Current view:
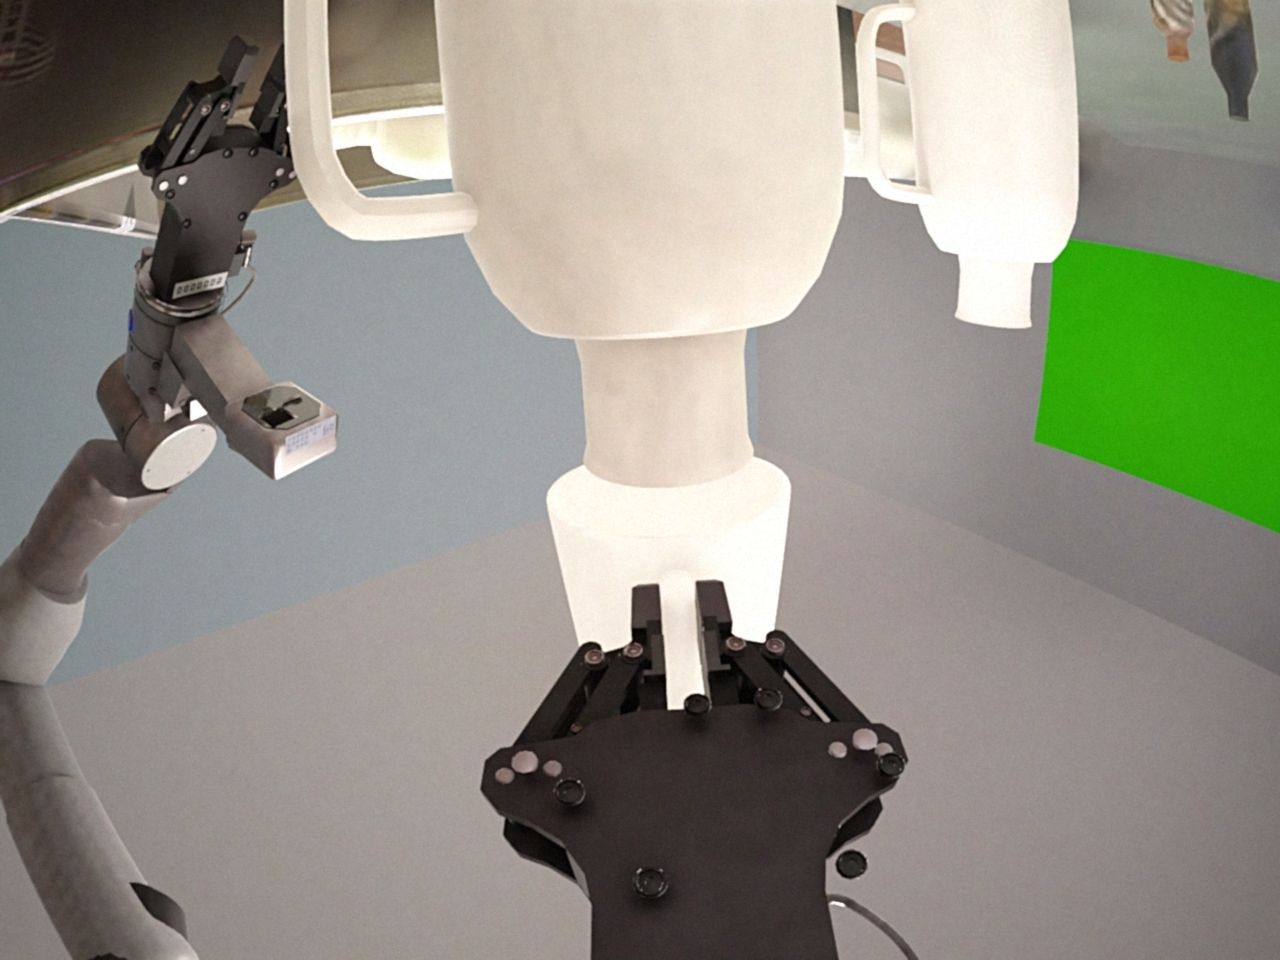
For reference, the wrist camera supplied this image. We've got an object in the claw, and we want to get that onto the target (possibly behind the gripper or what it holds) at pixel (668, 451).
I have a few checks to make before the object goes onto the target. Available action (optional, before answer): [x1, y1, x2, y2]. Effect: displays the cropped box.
[510, 340, 880, 710]
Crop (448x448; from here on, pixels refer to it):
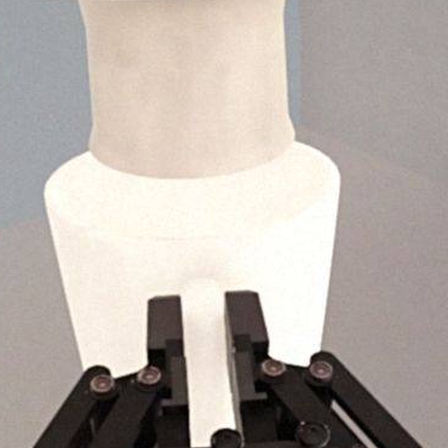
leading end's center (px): x=191, y=175
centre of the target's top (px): x=191, y=135
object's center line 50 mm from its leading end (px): x=198, y=313
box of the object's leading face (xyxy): [44, 130, 338, 240]
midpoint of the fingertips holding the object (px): x=201, y=307
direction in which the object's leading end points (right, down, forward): [-0.07, -0.93, -0.35]
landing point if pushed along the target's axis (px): x=188, y=134
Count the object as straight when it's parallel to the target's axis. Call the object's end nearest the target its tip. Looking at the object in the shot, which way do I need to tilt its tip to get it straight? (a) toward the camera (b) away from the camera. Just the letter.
a
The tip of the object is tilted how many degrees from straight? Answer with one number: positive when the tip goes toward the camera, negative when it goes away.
-4°
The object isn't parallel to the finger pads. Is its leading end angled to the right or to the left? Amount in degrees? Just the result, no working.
0°
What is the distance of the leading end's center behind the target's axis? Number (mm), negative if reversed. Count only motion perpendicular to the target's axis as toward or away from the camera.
0.5
